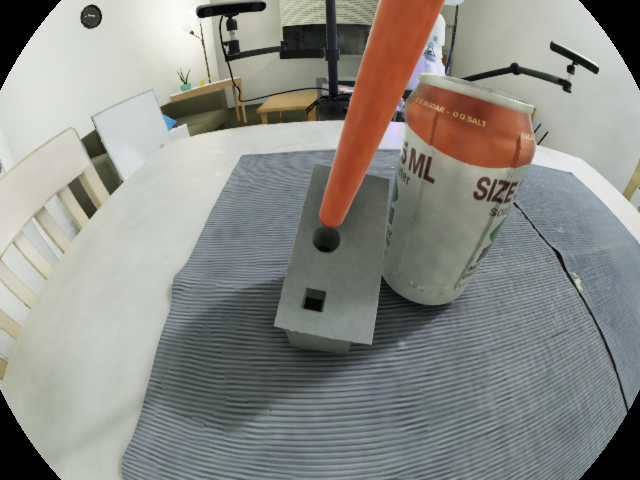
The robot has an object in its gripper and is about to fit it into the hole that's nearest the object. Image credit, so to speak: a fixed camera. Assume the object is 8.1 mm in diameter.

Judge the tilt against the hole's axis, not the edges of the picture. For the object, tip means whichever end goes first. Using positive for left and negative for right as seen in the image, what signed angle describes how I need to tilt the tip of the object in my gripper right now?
-5°
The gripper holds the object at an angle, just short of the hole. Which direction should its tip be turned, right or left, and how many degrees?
Right, 5 degrees
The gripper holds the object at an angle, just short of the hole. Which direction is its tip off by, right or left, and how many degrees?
Left, 5 degrees
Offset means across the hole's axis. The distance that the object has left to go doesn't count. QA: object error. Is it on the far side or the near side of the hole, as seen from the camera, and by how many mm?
Far side, 4 mm
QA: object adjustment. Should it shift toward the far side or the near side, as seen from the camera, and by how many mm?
Near side, 4 mm
